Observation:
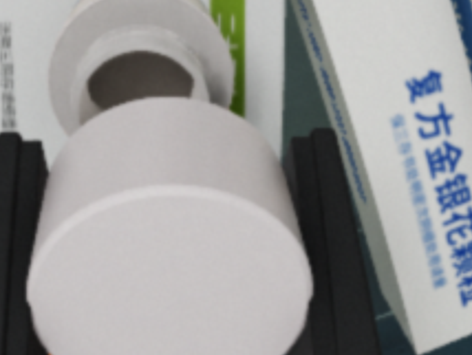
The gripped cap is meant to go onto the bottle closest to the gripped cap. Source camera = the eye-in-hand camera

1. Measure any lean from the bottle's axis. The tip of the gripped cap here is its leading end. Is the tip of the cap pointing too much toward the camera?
Yes
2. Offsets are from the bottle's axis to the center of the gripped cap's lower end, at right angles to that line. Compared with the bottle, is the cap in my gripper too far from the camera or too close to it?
It's too far from the camera.
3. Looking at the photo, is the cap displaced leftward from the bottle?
No
